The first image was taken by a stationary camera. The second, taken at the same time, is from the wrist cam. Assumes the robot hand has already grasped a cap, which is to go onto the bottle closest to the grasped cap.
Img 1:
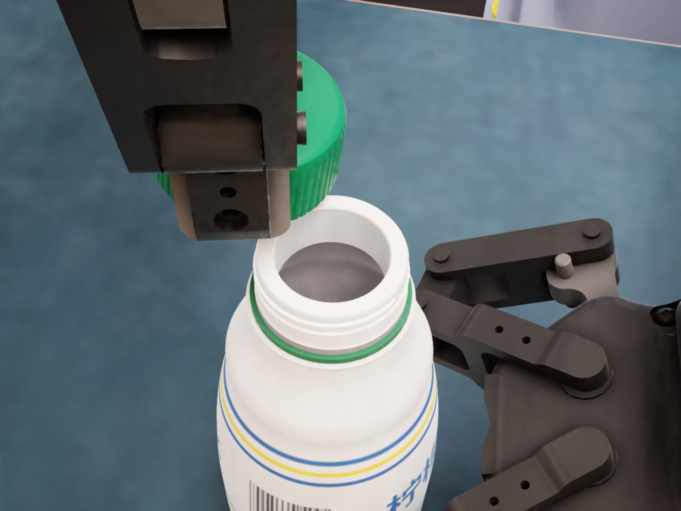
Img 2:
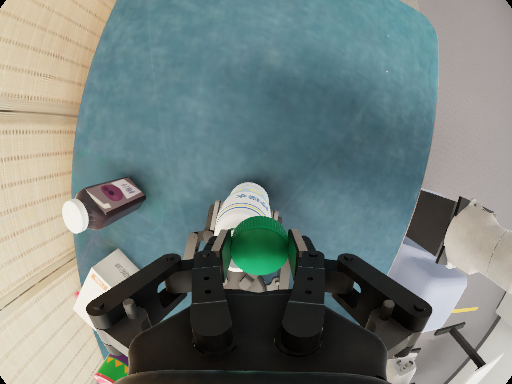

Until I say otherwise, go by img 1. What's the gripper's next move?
Swing the cap's rear end 7 degrees to the left, pivoting on its leading end. Shift the cap 0.018 m to the right and 0.020 m nearer to the camera. Then slide it straight on.
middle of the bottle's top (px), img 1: (332, 252)
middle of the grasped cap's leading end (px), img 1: (245, 155)
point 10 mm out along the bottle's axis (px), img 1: (332, 224)
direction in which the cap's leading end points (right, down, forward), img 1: [-0.14, 0.60, 0.79]
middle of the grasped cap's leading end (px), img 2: (259, 240)
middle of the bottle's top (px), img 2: (236, 255)
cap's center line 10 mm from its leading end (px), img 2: (259, 248)
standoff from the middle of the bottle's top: 0.011 m
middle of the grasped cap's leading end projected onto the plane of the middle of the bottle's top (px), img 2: (259, 235)
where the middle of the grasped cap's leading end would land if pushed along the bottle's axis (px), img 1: (248, 186)
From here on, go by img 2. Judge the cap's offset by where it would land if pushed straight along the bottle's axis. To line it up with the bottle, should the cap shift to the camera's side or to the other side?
the other side
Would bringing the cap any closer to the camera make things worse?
Yes
